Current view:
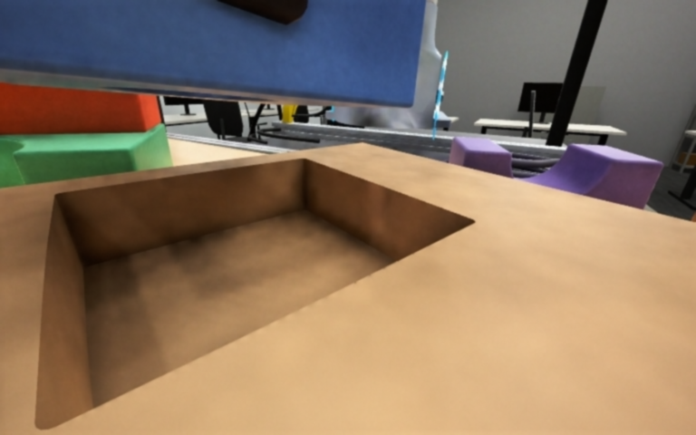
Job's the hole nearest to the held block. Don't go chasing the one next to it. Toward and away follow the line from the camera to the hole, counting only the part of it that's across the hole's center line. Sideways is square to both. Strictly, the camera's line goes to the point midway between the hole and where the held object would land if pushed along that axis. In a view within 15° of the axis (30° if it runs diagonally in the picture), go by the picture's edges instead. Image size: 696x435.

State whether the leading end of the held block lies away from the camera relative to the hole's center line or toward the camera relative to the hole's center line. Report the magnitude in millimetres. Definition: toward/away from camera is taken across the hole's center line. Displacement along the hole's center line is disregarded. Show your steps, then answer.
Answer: Bottom at (197, 95), hole at (256, 206)
Gap along the axis ≈ 24.9 mm
Pushed straight in, it lands at (212, 191)
Its miss has a component of 19.5 px away from the camera
Scale that way ≈ 1.29 px/mm
Offset = 19.5 / 1.29 = 15.1 mm
Answer: Away, 15.1 mm
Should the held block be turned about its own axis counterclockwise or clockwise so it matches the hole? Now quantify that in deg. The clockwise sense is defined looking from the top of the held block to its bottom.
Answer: Counterclockwise, 2°
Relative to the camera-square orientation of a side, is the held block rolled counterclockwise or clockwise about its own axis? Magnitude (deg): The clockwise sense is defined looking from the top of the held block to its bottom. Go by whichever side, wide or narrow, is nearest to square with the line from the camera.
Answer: Counterclockwise, 13°
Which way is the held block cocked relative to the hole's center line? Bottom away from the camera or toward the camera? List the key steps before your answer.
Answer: If it were straight, the held block would be seen about 87° from end-on
It's seen about 92° from end-on
Its top leans 92 - 87 = 5° away from the camera, so its bottom points toward the camera
Answer: Toward
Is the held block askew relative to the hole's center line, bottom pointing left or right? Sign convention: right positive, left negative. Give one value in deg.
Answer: -4
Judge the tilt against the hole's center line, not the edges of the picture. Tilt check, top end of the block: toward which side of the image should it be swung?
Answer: Left
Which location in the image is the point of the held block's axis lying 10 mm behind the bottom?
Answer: (193, 50)
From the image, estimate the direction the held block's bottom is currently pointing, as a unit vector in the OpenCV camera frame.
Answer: [-0.06, 0.95, 0.32]
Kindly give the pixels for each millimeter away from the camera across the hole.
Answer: 1.5
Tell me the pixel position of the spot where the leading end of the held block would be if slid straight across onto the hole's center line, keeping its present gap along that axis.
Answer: (245, 100)
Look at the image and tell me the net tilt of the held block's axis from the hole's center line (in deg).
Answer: 6°
